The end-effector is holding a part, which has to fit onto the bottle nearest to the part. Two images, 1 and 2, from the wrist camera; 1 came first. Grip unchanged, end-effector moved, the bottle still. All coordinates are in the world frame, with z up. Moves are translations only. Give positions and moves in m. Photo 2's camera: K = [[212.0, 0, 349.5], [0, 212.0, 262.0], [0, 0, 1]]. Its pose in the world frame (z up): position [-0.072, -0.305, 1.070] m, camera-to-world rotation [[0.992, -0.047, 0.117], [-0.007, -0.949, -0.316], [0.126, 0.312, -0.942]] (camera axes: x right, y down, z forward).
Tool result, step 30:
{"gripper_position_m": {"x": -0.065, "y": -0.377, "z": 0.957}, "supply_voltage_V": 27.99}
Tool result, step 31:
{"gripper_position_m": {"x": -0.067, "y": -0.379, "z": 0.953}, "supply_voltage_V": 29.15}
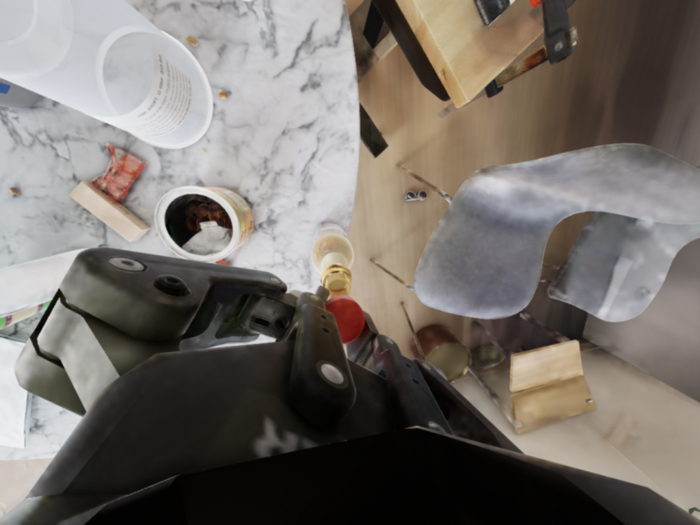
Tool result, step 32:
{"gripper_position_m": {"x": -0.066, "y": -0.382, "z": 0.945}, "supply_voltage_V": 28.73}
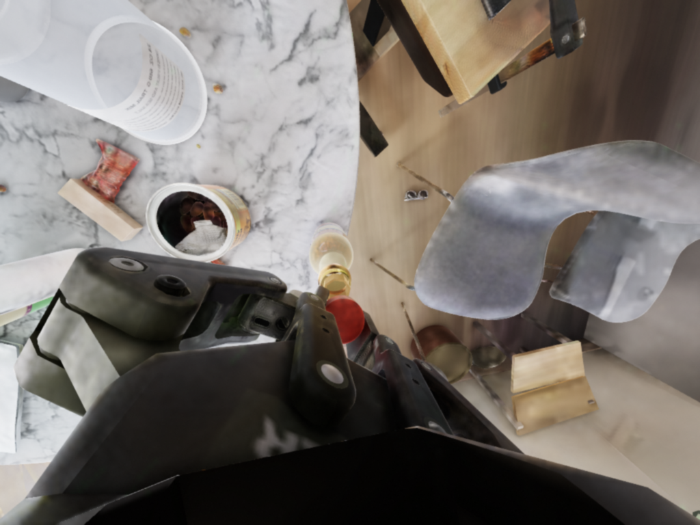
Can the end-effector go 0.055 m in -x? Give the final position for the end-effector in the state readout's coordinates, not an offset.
{"x": -0.121, "y": -0.382, "z": 0.945}

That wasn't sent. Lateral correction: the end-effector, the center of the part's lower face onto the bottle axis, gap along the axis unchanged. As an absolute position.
{"x": -0.066, "y": -0.378, "z": 0.945}

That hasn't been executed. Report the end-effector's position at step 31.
{"x": -0.067, "y": -0.379, "z": 0.953}
